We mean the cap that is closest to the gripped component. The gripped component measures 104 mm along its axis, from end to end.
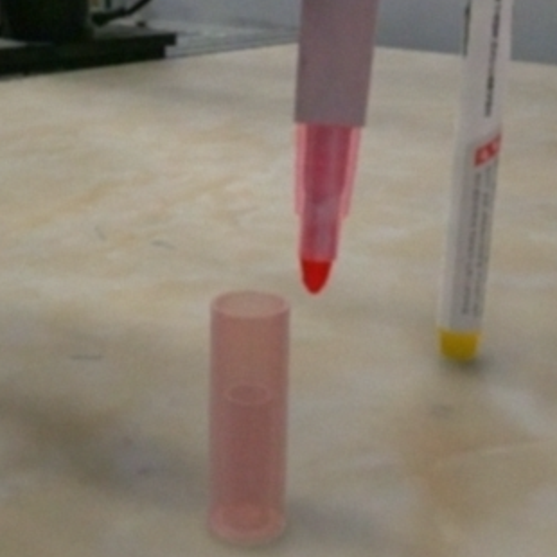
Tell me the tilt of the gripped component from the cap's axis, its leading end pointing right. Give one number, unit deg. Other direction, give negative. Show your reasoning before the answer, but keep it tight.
Leading end at [313, 294]
30 mm back along its center line: [330, 100]
If it were straight, that would be at [321, 102]
The difference has a component of 11.0 px right
At about 6.7 px/mm, that's 11.0 / 6.7 = 1.6 mm
Its rear end leans asin(1.6 / 30) = 3° that way, so its leading end points left
=> -3
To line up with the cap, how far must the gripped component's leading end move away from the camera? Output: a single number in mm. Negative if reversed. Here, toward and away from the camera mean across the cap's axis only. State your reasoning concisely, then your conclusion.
Leading end at [313, 294], cap at [250, 302]
Gap along the axis ≈ 1.9 mm
Pushed straight in, it lands at [313, 305]
Its miss has a component of 1.1 px toward the camera
Scale that way ≈ 2.21 px/mm
Offset = 1.1 / 2.21 = 0.5 mm
=> 0.5
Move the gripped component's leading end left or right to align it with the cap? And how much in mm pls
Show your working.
Leading end at [313, 294], cap at [250, 302]
Gap along the axis ≈ 1.9 mm
Pushed straight in, it lands at [313, 305]
Its miss has a component of 62.7 px right
Scale that way ≈ 6.35 px/mm
Offset = 62.7 / 6.35 = 9.9 mm
=> Left, 9.9 mm
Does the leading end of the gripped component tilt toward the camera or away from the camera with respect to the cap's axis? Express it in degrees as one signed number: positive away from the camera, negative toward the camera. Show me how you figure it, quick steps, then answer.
If it were straight, the gripped component would be seen about 70° from end-on
It's seen about 82° from end-on
Its rear end leans 82 - 70 = 12° away from the camera, so its leading end points toward the camera
=> -12
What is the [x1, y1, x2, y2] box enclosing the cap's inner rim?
[216, 291, 284, 315]
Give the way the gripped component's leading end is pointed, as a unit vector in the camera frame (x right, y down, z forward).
[-0.08, 0.99, 0.15]
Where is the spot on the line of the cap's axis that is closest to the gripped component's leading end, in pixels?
[250, 291]
